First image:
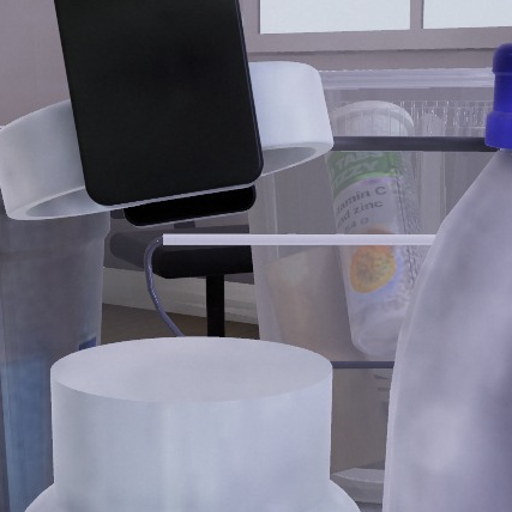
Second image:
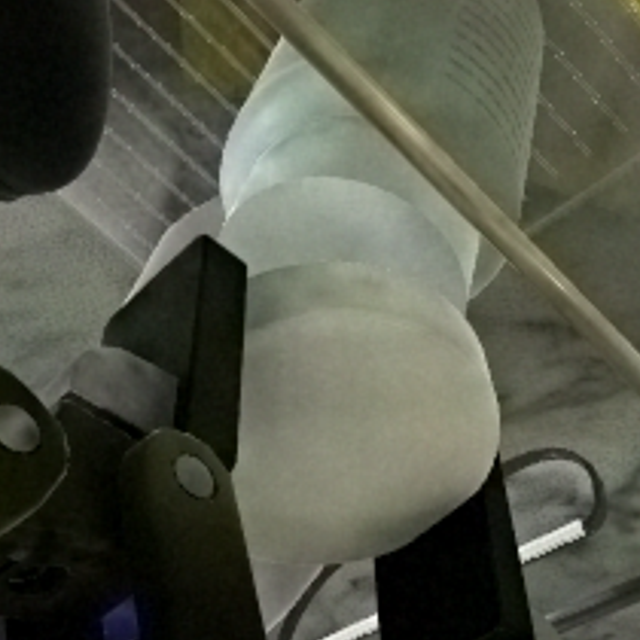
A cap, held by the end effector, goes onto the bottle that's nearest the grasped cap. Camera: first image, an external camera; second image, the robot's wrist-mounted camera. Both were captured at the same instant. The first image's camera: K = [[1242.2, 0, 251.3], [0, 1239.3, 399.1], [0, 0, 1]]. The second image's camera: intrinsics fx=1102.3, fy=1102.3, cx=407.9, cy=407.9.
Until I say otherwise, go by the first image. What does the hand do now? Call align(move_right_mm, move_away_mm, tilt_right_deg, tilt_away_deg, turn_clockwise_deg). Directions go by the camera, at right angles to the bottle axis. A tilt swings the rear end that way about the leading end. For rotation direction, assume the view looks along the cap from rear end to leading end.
align(2.2, -1.5, 11, -11, 0)

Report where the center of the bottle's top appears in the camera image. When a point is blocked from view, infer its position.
x=192, y=364

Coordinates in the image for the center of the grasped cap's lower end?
x=171, y=183

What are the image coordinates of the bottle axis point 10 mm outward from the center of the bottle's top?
x=190, y=296

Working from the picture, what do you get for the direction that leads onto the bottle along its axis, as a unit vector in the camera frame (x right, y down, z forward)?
[0.01, 0.97, 0.26]

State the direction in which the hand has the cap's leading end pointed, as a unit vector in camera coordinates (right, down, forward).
[0.21, 0.97, 0.08]

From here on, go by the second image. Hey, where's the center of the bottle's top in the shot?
x=338, y=291

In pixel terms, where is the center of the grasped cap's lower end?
x=322, y=399

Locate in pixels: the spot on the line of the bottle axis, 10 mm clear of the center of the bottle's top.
x=325, y=330

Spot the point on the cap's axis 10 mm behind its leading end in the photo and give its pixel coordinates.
x=328, y=449

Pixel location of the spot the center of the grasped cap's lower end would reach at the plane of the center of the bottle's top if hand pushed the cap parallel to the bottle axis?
x=354, y=290

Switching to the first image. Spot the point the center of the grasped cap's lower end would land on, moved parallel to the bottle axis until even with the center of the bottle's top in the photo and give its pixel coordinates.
x=176, y=362

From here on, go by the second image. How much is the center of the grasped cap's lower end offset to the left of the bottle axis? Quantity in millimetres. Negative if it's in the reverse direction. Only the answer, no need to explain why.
-2.4

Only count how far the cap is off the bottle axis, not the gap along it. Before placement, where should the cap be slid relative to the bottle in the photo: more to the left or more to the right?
It should be slid more to the left.
